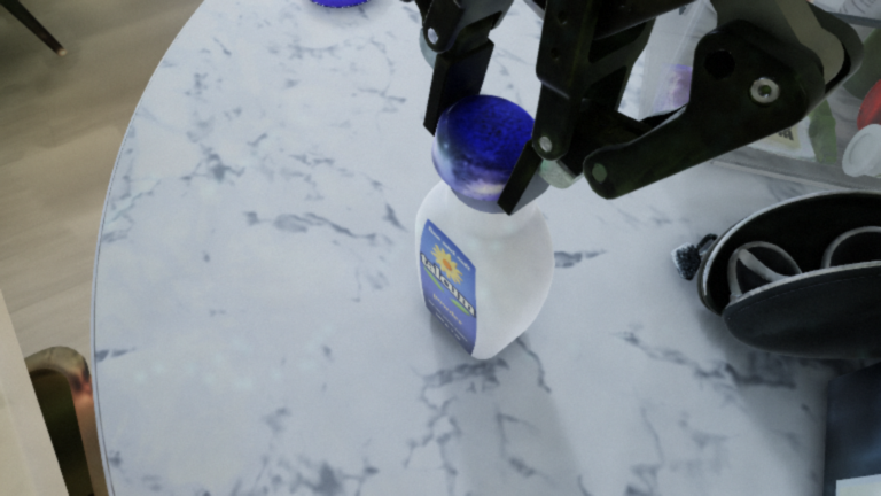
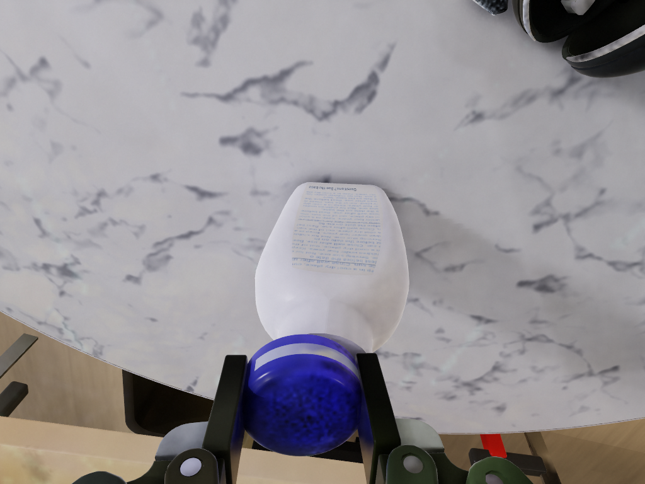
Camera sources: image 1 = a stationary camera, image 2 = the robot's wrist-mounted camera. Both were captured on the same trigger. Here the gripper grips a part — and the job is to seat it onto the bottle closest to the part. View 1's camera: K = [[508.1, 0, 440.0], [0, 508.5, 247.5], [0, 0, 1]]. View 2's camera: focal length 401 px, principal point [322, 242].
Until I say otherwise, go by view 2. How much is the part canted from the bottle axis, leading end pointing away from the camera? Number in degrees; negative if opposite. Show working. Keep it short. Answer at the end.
If it were straight, the part would be seen about 49° from end-on
It's seen about 43° from end-on
Its back end leans 49 - 43 = 6° toward the camera, so its leading end points away from the camera
So: 6
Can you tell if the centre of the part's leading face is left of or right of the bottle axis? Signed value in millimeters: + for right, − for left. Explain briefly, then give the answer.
Leading end at [302, 380], bottle at [322, 371]
Gap along the axis ≈ 4.0 mm
Pushed straight on, it lands at [303, 371]
Its miss has a component of 18.7 px left
Scale that way ≈ 2.81 px/mm
Offset = 18.7 / 2.81 = 6.7 mm
So: -6.7
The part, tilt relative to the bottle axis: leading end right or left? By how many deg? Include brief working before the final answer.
Leading end at [302, 380]
10 mm back along its center line: [302, 402]
If it were straight, that would be at [298, 404]
The difference has a component of 3.5 px right
At about 3.07 px/mm, that's 3.5 / 3.07 = 1.1 mm
Its back end leans asin(1.1 / 10) = 6° that way, so its leading end points left
So: Left, 6°
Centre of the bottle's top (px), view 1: [494, 174]
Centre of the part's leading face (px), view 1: [482, 158]
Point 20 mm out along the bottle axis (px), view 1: [499, 140]
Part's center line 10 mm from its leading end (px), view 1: [488, 141]
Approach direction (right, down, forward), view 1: [0.00, 0.50, 0.87]
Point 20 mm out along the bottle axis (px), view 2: [317, 421]
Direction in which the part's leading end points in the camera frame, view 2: [-0.05, -0.40, 0.91]
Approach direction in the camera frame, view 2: [0.07, -0.50, 0.87]
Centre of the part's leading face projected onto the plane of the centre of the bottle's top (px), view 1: [481, 165]
